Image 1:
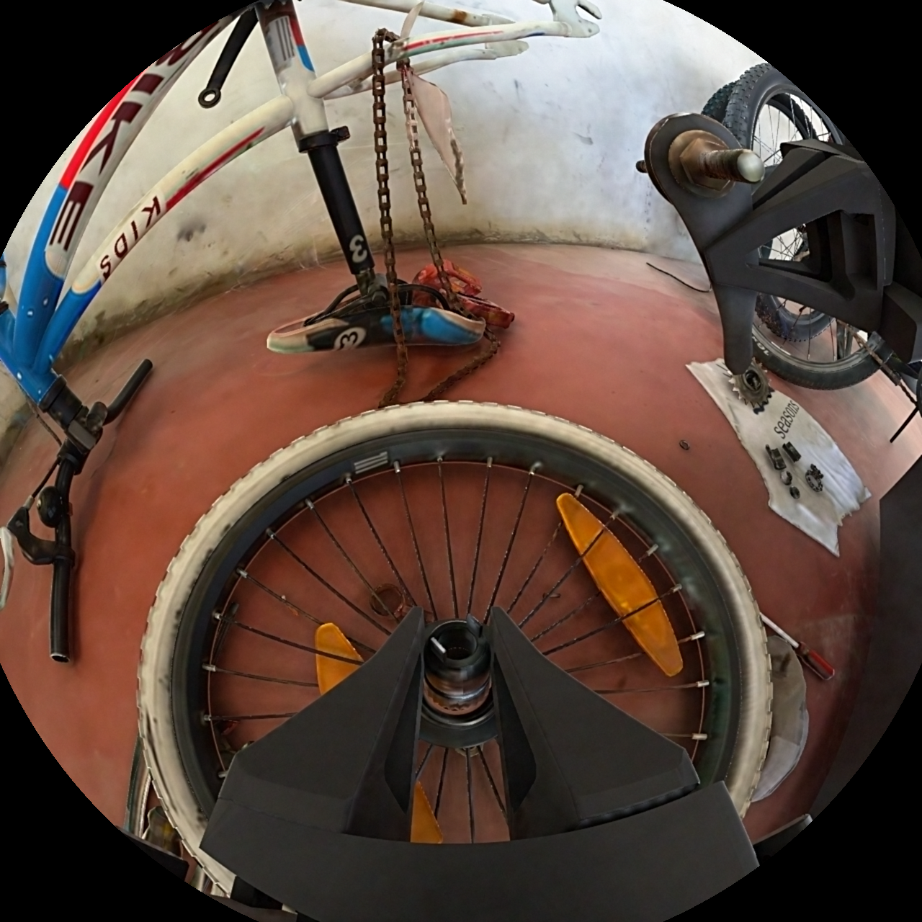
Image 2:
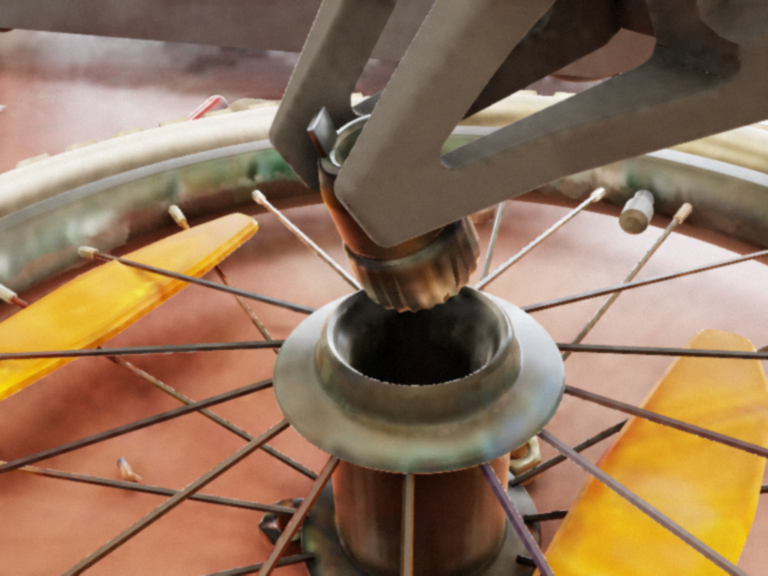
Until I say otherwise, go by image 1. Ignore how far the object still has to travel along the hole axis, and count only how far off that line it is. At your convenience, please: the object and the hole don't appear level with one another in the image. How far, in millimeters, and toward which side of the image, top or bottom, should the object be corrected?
Toward the top, 1.9 mm
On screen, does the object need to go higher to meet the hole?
Yes
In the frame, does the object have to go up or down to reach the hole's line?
It has to go up in the frame.
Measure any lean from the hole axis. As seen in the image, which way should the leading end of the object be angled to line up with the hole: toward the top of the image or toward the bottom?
top
